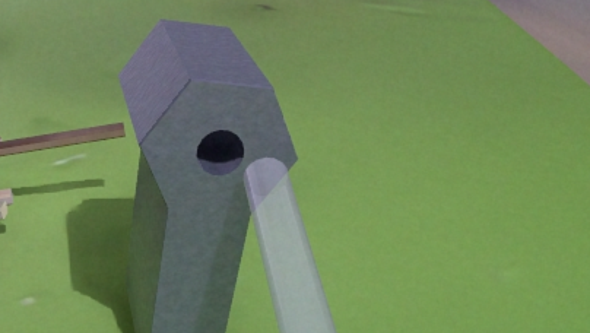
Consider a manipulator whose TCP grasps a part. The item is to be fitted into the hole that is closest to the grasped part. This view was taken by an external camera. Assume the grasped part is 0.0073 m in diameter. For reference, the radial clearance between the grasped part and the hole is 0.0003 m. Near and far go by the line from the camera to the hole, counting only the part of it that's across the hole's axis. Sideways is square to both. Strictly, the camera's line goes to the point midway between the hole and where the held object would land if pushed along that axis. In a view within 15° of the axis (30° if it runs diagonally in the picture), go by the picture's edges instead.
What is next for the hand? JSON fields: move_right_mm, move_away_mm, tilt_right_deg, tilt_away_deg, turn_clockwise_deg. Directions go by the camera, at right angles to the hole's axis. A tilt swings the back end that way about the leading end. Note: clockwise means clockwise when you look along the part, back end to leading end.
{"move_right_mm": -4.7, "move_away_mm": -5.7, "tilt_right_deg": 8, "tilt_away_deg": -7, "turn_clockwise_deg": 0}
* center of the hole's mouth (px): (220, 153)
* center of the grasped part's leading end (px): (265, 176)
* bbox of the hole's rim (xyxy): [196, 130, 243, 175]
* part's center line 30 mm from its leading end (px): (297, 295)
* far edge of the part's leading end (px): (274, 193)
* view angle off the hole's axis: 24°
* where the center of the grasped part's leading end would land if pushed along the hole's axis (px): (260, 167)
